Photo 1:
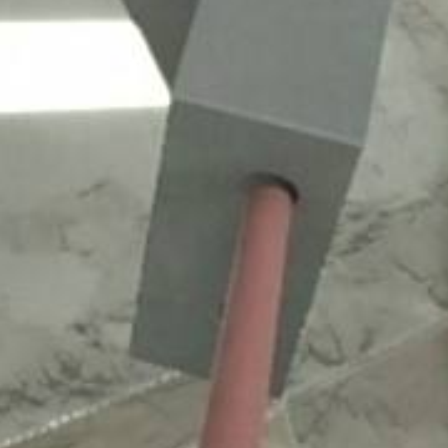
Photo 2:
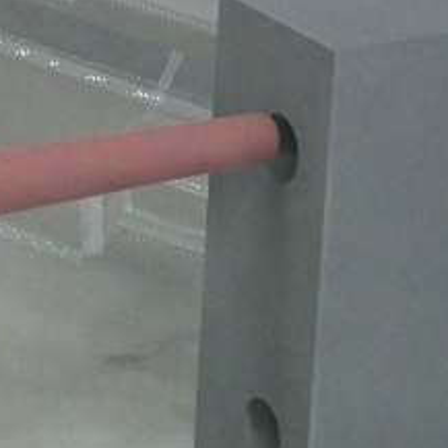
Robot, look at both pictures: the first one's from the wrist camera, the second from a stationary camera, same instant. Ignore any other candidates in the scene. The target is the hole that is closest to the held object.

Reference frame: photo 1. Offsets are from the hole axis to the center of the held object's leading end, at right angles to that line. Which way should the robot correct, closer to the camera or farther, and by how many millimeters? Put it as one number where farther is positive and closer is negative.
+1.5 mm
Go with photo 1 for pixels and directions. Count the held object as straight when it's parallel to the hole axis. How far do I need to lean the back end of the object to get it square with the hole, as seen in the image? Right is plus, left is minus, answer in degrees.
-3°
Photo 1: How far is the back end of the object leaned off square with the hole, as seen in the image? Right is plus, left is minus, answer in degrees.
3°
